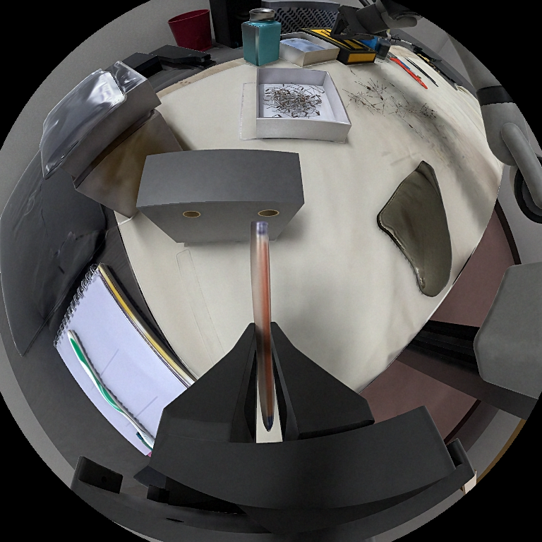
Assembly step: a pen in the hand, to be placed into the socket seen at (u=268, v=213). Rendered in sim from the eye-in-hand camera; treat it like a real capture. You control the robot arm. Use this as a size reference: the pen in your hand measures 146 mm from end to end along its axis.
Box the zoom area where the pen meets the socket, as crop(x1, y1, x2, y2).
crop(180, 160, 330, 310)
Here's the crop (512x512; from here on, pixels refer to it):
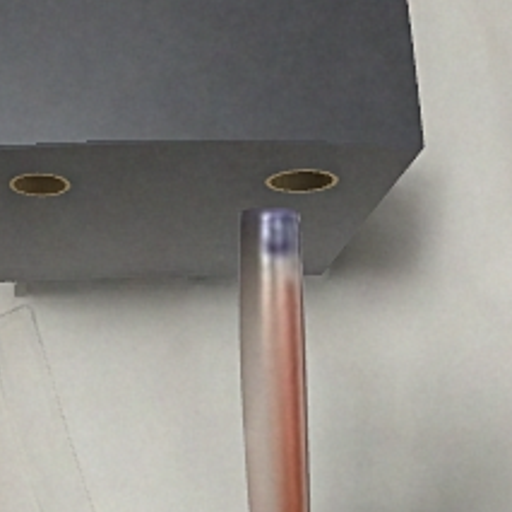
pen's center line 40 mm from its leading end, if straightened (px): x=279, y=472
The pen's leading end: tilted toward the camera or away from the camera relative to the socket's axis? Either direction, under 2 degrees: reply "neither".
toward
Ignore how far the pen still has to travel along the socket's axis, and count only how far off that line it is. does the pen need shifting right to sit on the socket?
yes
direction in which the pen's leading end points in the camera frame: [-0.03, -1.00, -0.09]
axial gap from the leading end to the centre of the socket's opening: 11 mm
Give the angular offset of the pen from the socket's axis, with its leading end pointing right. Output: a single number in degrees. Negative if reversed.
0
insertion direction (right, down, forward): [-0.04, -1.00, 0.09]
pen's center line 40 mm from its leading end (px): x=278, y=465
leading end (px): x=269, y=211
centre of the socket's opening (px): x=301, y=181
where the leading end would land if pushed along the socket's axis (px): x=267, y=144
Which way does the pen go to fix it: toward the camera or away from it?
Away from the camera, 17 mm.
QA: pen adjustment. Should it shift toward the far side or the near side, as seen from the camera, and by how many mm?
Far side, 17 mm
